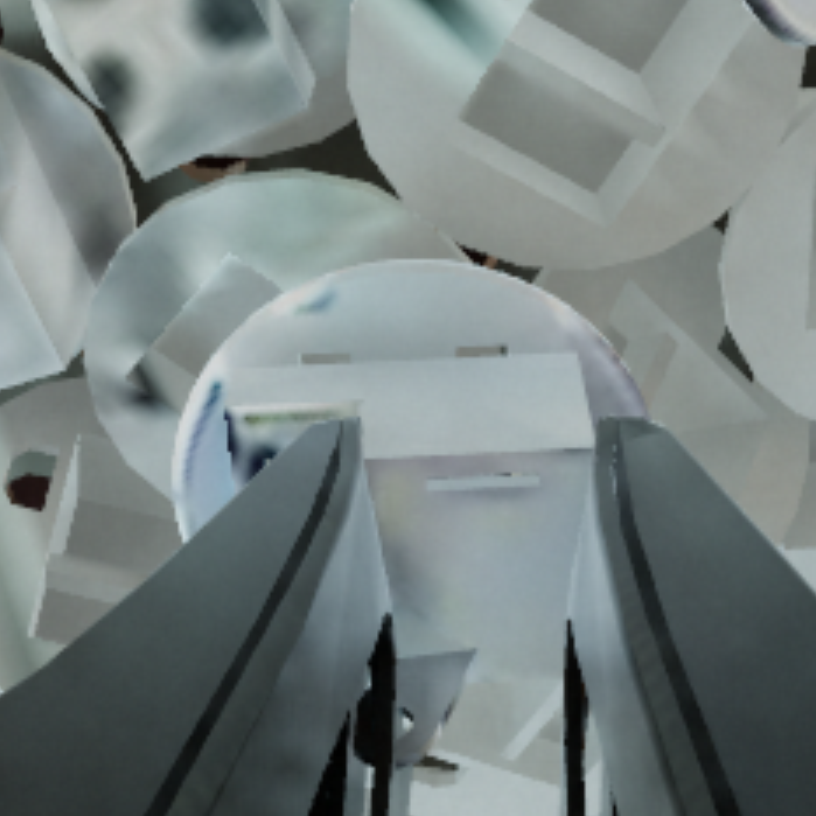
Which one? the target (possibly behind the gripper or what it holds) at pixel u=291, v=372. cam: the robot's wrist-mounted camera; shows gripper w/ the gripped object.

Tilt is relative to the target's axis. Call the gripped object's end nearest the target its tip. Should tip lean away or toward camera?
toward
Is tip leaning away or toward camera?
away
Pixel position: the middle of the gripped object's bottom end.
(415, 477)
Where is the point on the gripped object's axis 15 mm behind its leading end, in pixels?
(418, 596)
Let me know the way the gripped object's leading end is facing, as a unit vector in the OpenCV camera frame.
[-0.03, -0.35, 0.94]
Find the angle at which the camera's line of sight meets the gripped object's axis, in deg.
29
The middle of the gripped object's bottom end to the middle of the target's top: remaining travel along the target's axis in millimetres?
14 mm
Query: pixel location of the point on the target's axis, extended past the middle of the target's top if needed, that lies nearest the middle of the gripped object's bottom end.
(279, 478)
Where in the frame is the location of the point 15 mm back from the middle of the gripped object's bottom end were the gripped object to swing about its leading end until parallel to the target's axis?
(421, 622)
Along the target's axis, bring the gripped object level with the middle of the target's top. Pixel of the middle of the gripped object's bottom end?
(411, 371)
